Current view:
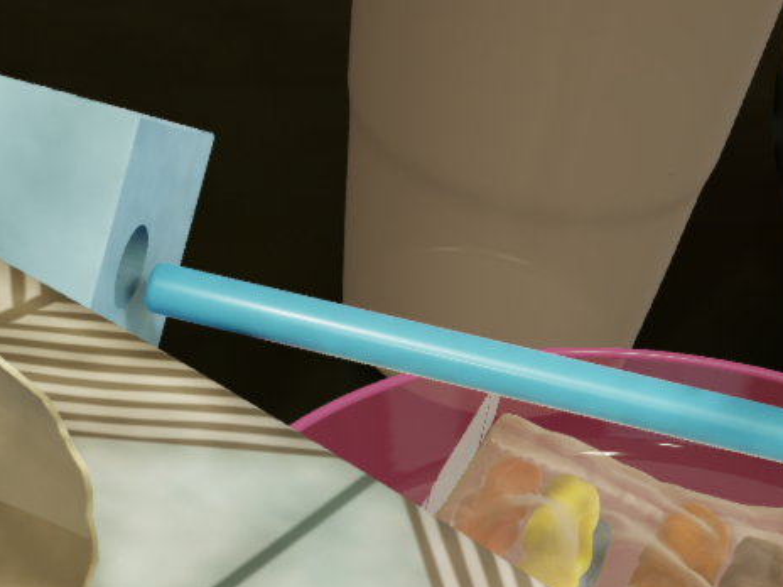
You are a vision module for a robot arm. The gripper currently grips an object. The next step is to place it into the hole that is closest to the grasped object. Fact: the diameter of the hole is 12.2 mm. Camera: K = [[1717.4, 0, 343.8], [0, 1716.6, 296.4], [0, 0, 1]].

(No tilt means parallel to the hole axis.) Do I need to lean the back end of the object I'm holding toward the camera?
Yes.
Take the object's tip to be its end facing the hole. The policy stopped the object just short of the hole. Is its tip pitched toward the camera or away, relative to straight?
Its tip is pitched toward the camera.
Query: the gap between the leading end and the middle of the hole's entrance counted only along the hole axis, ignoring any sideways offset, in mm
2.9 mm
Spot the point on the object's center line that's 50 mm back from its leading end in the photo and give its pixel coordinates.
(501, 369)
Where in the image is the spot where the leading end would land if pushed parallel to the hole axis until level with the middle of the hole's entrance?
(130, 280)
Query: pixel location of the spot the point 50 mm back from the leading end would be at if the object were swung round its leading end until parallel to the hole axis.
(496, 387)
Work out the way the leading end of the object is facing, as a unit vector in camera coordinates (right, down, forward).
[-0.97, -0.23, 0.08]
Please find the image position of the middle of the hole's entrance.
(131, 267)
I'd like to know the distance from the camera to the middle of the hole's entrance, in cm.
24.0 cm
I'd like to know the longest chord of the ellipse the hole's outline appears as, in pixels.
88 px
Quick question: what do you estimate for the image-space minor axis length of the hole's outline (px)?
24 px
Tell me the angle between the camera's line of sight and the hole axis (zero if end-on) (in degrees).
74°
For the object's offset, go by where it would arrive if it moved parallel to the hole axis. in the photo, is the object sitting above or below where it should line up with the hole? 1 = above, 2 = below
2
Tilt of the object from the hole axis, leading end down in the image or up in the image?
Down
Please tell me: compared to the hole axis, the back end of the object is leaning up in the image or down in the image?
Up
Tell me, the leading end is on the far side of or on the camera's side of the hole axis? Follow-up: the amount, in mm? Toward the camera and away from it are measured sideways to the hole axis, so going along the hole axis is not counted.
Far side, 1.2 mm
